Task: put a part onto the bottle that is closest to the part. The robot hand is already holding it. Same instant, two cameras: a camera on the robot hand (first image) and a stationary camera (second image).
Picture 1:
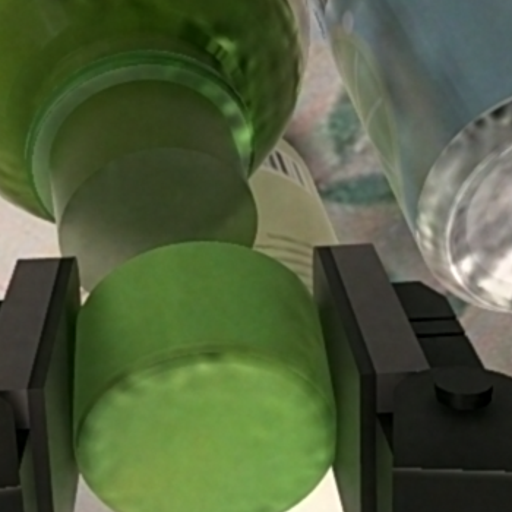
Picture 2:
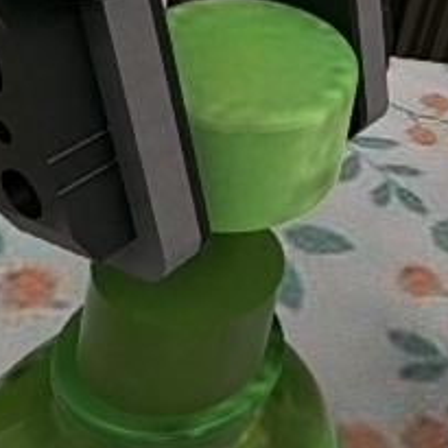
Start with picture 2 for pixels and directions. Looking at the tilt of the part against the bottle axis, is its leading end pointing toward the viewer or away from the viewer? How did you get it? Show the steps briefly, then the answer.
If it were straight, the part would be seen about 53° from end-on
It's seen about 48° from end-on
Its back end leans 53 - 48 = 5° toward the viewer, so its leading end points away from the viewer
Final answer: Away

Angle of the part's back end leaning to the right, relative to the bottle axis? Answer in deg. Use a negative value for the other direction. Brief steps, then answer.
Leading end at (233, 155)
10 mm back along its center line: (241, 100)
If it were straight, that would be at (246, 97)
The difference has a component of 3.8 px to the left
At about 7.9 px/mm, that's 3.8 / 7.9 = 0.5 mm
Its back end leans asin(0.5 / 10) = 3° that way, so its leading end points to the right
Final answer: -3
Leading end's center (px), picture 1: (197, 337)
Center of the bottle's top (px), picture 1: (159, 232)
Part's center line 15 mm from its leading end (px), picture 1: (206, 431)
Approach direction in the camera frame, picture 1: [-0.16, -0.53, 0.83]
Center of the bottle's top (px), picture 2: (192, 259)
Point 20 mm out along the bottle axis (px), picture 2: (214, 150)
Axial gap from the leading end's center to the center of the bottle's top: 19.1 mm
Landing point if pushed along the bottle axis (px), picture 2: (211, 258)
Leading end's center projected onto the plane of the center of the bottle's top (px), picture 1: (174, 241)

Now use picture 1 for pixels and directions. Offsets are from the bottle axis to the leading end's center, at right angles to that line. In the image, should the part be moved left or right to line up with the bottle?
Left

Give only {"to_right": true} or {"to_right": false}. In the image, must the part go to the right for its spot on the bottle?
{"to_right": false}

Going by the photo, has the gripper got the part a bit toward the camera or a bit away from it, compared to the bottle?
A bit away from the camera, 1.9 mm.

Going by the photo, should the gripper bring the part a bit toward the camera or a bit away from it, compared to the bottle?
A bit toward the camera, 1.9 mm.
